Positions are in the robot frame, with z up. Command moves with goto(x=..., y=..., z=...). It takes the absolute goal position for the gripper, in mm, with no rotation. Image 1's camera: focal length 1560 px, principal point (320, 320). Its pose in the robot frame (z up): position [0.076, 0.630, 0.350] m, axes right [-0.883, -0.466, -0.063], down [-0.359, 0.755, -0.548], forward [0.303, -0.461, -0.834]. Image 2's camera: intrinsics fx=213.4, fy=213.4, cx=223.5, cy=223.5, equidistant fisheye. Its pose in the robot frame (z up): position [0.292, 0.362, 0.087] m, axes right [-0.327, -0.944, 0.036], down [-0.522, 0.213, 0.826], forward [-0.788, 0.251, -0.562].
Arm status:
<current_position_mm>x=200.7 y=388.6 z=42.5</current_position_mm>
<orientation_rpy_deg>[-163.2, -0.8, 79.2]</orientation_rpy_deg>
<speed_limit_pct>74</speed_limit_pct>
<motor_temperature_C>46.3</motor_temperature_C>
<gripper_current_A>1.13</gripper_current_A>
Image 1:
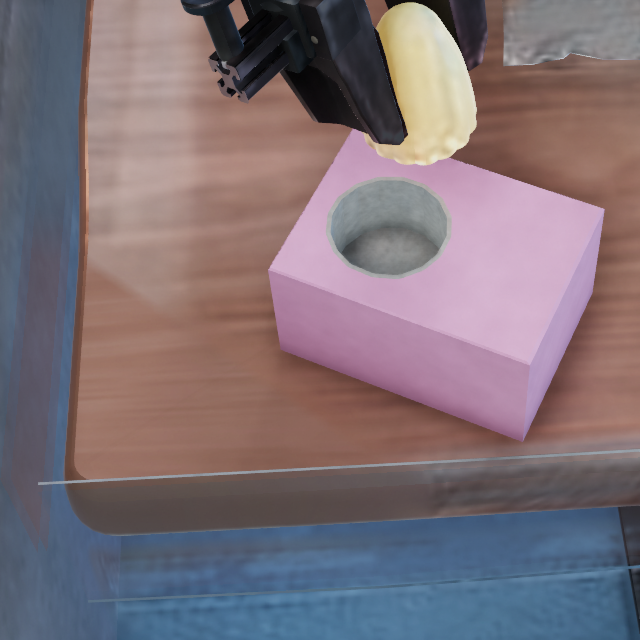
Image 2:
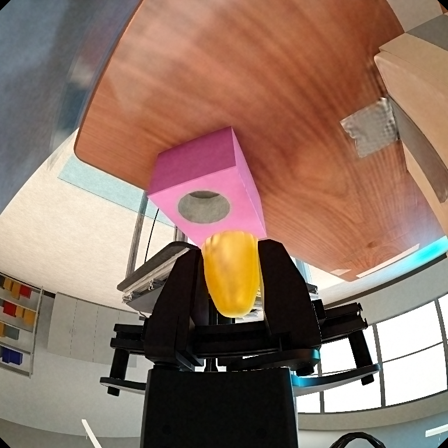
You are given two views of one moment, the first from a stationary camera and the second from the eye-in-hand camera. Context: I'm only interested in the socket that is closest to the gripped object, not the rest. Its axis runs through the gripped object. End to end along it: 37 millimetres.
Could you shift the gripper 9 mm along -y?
goto(x=200.7, y=379.6, z=42.5)
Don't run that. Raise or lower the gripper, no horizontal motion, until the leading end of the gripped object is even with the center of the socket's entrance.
goto(x=200.7, y=388.6, z=14.0)
